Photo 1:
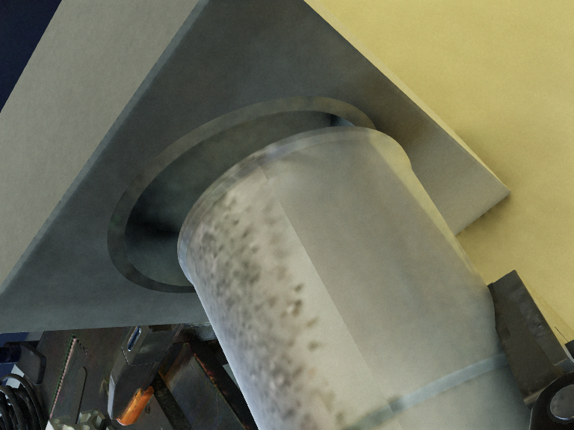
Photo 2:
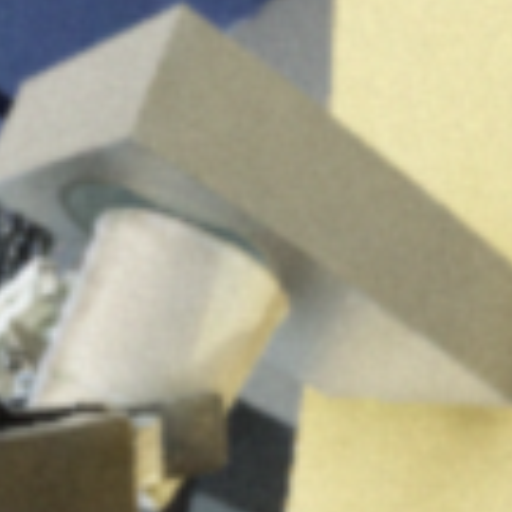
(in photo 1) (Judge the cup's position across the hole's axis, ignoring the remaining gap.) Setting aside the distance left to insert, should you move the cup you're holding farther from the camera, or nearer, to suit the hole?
Nearer
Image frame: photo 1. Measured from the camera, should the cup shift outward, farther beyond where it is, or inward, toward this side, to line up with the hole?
Inward
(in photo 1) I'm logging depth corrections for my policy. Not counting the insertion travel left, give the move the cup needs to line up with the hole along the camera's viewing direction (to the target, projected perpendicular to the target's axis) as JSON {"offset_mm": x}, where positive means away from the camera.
{"offset_mm": -5.5}
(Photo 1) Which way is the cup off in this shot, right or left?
It's off to the right.
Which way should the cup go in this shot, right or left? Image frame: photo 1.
It should go left.
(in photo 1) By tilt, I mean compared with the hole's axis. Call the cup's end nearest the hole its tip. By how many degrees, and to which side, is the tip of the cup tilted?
2° to the right
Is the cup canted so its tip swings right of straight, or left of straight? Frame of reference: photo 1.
Right
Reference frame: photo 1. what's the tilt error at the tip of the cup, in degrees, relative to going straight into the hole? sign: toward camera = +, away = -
-5°
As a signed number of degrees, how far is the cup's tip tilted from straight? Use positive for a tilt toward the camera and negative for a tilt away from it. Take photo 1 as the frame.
-5°
